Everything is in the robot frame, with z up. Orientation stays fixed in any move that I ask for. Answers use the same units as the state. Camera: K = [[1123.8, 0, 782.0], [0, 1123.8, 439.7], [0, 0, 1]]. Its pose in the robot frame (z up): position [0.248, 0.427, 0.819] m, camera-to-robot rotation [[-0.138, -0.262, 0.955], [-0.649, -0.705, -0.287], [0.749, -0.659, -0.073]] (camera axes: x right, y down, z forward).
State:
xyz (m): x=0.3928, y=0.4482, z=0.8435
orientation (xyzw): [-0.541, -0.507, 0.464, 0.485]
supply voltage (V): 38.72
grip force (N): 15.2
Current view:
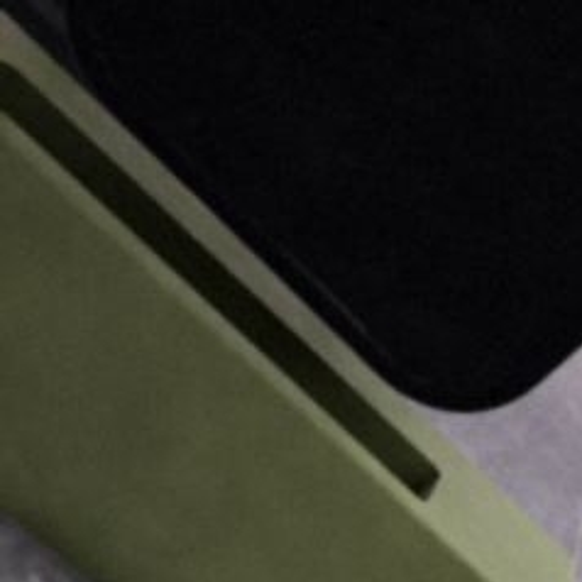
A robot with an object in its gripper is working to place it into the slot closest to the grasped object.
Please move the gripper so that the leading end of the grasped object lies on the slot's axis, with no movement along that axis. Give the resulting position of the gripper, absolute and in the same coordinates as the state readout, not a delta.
x=0.3956, y=0.4482, z=0.8435

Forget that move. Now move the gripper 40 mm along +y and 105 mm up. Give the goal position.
x=0.3928, y=0.4882, z=0.9485
